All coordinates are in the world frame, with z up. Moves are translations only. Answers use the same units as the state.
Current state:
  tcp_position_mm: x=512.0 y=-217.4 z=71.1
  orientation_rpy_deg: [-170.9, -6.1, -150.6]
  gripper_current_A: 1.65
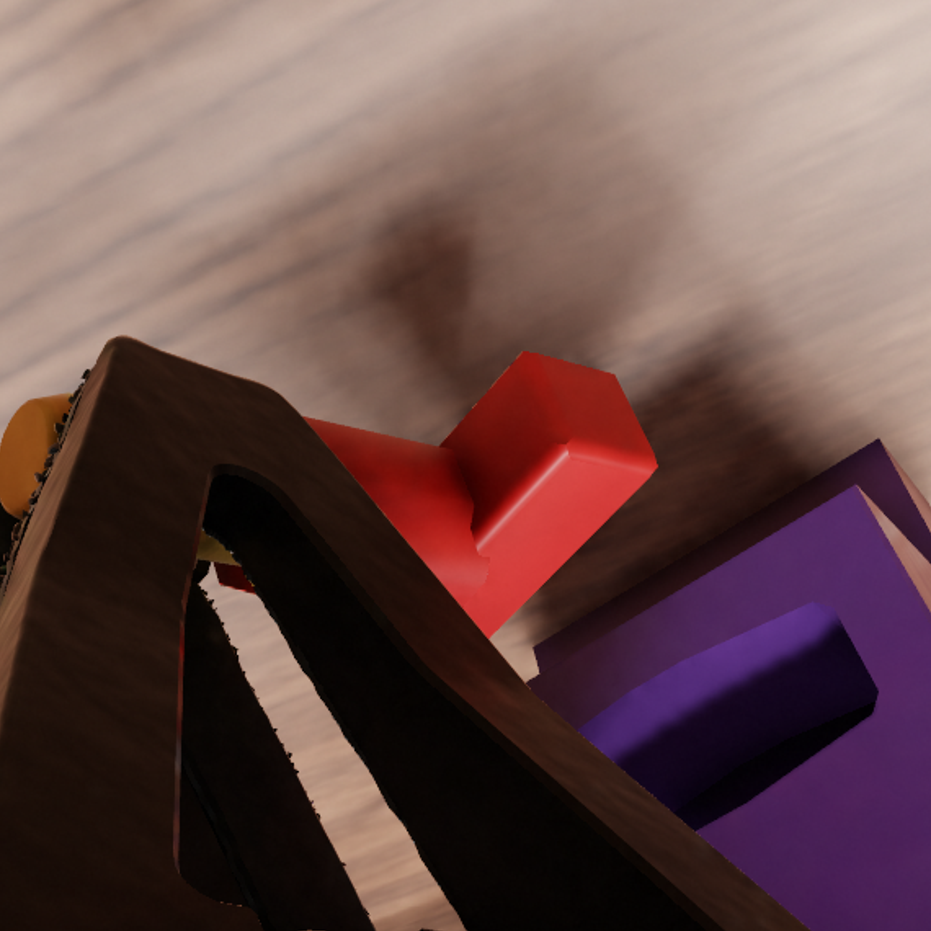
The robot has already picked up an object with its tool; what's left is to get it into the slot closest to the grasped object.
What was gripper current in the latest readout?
1.65 A
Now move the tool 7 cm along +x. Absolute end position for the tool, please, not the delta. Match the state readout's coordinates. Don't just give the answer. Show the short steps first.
Now at x=512.0 y=-217.4 z=71.1
Move by x=70.0 y=0.0 z=0.0
x: 512.0 + 70.0 = 582.0
y: -217.4 + 0.0 = -217.4
z: 71.1 + 0.0 = 71.1
So: x=582.0 y=-217.4 z=71.1
